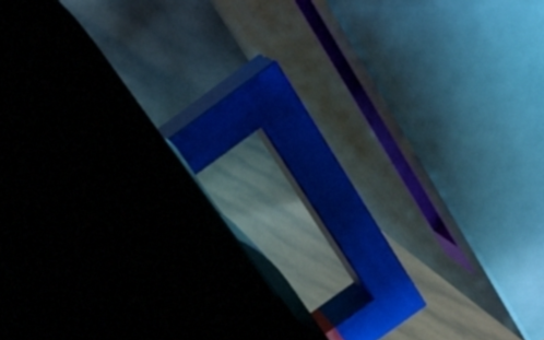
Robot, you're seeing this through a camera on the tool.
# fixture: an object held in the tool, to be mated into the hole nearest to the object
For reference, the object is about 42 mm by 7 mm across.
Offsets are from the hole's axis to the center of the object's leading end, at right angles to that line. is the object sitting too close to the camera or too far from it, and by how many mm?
too close to the camera, 3.3 mm
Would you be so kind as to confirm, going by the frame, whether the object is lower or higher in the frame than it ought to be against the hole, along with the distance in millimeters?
Lower, 4.7 mm
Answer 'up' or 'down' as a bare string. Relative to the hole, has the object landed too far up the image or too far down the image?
down
